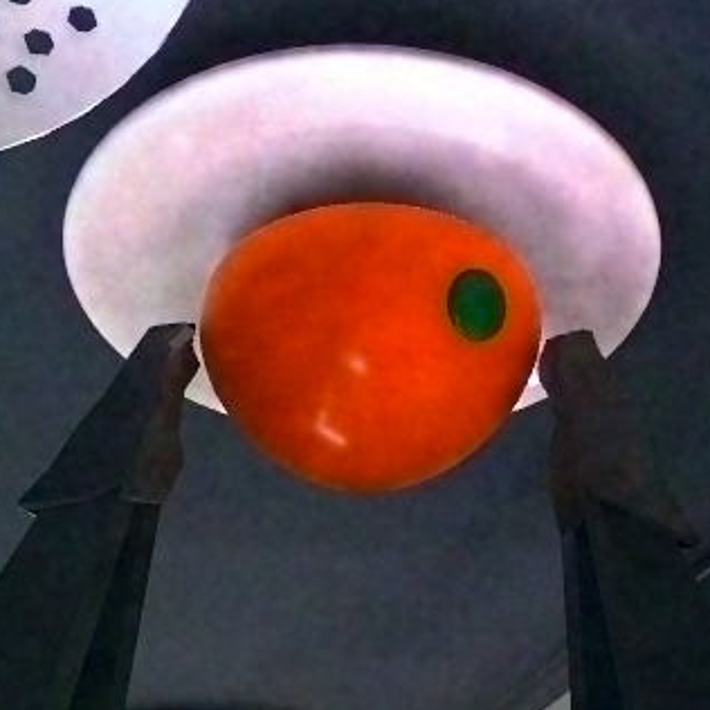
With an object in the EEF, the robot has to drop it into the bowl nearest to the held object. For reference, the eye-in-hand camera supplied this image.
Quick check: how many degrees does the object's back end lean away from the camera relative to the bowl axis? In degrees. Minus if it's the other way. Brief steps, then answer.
Leading end at (374, 320)
20 mm back along its center line: (369, 424)
If it were straight, that would be at (370, 426)
The difference has a component of 1.7 px closer to the camera
At about 3.36 px/mm, that's 1.7 / 3.36 = 0.5 mm
Its back end leans asin(0.5 / 20) = 1° that way, so its leading end points farther from the camera
Answer: -1
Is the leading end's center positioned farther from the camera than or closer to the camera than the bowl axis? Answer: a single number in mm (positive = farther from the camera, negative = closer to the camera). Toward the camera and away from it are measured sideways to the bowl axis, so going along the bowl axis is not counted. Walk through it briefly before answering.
Leading end at (374, 320), bowl at (371, 293)
Gap along the axis ≈ 2.9 mm
Pushed straight in, it lands at (375, 306)
Its miss has a component of 12.8 px farther from the camera
Scale that way ≈ 3.56 px/mm
Offset = 12.8 / 3.56 = 3.6 mm
Answer: 3.6
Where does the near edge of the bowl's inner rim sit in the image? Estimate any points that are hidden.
(379, 85)
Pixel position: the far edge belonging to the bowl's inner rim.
(366, 429)
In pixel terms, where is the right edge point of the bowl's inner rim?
(626, 299)
